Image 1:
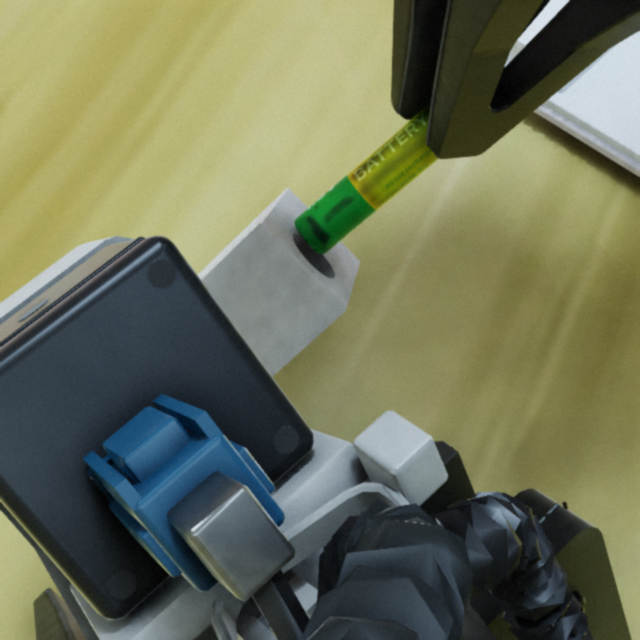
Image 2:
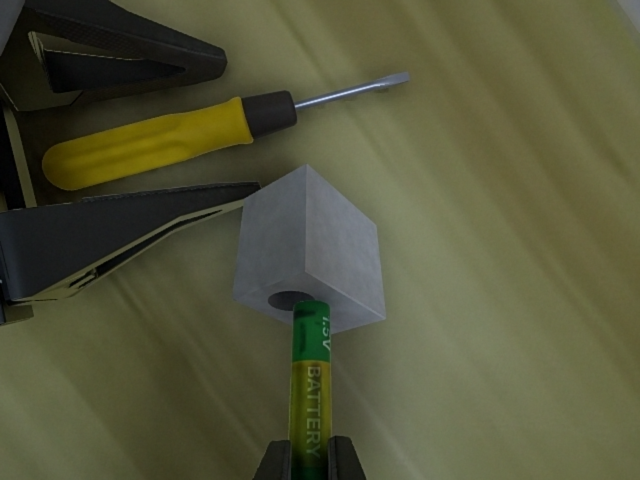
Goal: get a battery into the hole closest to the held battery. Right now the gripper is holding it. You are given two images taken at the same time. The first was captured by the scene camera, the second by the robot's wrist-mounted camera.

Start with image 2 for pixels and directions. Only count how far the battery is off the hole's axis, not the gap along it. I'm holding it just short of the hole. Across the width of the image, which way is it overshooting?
To the right.

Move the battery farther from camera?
No

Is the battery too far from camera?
Yes

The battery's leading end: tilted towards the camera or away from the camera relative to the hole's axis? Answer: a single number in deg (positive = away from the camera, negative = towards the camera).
-4

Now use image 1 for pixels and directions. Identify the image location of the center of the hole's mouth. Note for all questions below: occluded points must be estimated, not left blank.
[314, 255]

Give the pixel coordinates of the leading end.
[308, 238]

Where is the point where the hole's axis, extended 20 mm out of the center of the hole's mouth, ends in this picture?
[379, 194]

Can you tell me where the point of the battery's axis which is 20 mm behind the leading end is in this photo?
[375, 180]

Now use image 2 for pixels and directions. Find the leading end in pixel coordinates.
[311, 305]

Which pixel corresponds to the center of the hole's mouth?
[291, 301]

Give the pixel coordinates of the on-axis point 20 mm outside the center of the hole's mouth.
[289, 375]

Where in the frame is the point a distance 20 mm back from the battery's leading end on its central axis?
[310, 380]

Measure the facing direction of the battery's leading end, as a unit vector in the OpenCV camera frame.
[0.00, -0.87, 0.49]

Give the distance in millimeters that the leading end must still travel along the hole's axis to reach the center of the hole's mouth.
0.6 mm

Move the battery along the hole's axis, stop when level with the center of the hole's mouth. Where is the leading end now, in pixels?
[311, 303]

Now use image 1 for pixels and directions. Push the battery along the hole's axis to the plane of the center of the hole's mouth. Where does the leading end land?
[306, 240]
